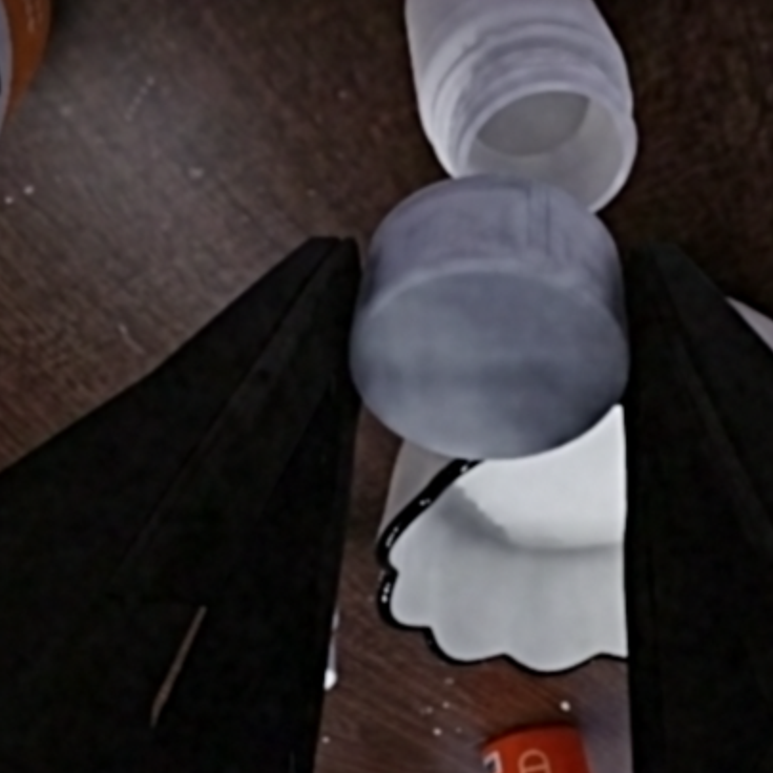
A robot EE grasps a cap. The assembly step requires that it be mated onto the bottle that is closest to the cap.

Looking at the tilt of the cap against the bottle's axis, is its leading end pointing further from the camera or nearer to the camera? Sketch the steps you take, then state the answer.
Leading end at [493, 281]
10 mm back along its center line: [489, 340]
If it were straight, that would be at [507, 343]
The difference has a component of 6.5 px nearer to the camera
At about 6.5 px/mm, that's 6.5 / 6.5 = 1.0 mm
Its back end leans asin(1.0 / 10) = 6° that way, so its leading end points further from the camera
Answer: further
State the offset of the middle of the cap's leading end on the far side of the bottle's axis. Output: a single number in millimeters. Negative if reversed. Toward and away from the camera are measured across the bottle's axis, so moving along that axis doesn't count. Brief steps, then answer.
Leading end at [493, 281], bottle at [547, 160]
Gap along the axis ≈ 24.4 mm
Pushed straight on, it lands at [466, 162]
Its miss has a component of 20.4 px nearer to the camera
Scale that way ≈ 5.95 px/mm
Offset = 20.4 / 5.95 = 3.4 mm
Answer: -3.4
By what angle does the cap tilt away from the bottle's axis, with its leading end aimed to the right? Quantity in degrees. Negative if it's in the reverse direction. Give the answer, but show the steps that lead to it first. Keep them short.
Leading end at [493, 281]
10 mm back along its center line: [489, 340]
If it were straight, that would be at [507, 343]
The difference has a component of 15.3 px to the left
At about 9.38 px/mm, that's 15.3 / 9.38 = 1.6 mm
Its back end leans asin(1.6 / 10) = 9° that way, so its leading end points to the right
Answer: 9
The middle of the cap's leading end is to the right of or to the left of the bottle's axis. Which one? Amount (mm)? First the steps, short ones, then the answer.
Leading end at [493, 281], bottle at [547, 160]
Gap along the axis ≈ 24.4 mm
Pushed straight on, it lands at [466, 162]
Its miss has a component of 78.5 px to the left
Scale that way ≈ 7.32 px/mm
Offset = 78.5 / 7.32 = 10.7 mm
Answer: left, 10.7 mm
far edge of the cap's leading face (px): [520, 372]
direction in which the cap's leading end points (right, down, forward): [-0.01, -0.62, 0.78]
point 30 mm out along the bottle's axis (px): [599, 309]
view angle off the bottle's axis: 36°
